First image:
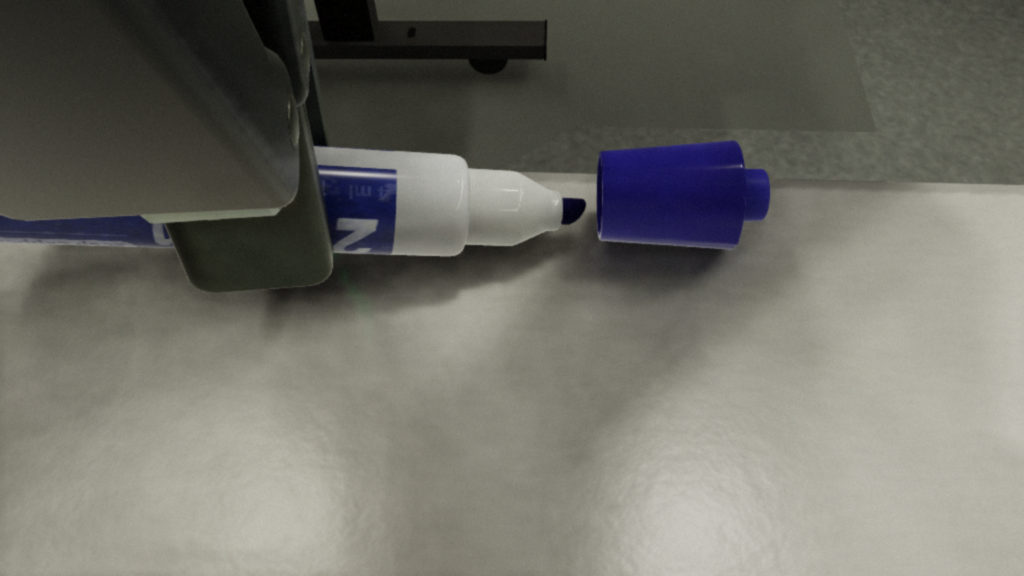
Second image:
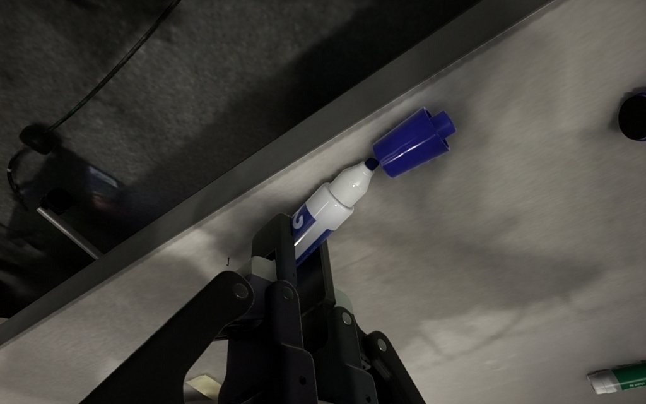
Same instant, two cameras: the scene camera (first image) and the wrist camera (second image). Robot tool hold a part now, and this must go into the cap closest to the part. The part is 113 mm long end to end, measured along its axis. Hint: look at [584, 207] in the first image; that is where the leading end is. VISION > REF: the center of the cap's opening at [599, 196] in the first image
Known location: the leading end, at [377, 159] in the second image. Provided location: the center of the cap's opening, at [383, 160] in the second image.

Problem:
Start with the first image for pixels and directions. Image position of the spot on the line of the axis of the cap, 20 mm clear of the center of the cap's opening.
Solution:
[484, 196]
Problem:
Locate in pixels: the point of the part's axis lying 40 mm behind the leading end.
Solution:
[354, 196]
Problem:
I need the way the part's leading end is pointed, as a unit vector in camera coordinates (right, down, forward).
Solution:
[0.98, 0.02, 0.22]
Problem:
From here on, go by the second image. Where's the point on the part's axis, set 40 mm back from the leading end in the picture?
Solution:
[311, 225]
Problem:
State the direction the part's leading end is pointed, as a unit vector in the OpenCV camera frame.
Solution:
[0.66, -0.68, -0.33]
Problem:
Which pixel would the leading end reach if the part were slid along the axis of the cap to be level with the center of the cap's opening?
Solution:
[382, 156]
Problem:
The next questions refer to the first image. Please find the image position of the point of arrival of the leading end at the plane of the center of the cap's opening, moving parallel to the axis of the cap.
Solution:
[598, 207]
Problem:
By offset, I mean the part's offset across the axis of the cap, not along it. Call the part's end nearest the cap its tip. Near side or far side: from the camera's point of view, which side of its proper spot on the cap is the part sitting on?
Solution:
Far side
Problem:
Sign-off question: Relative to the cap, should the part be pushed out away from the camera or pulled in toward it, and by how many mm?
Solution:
In toward the camera, 2 mm
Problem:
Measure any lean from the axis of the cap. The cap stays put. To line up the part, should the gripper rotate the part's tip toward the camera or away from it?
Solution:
Rotate the tip 15° toward the camera.
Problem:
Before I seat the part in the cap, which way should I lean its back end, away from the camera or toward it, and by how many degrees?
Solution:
Away from the camera, by 15 degrees.
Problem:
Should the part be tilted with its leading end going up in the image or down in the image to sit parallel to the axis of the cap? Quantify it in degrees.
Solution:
Up, 3 degrees
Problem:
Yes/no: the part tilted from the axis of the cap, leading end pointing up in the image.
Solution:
No
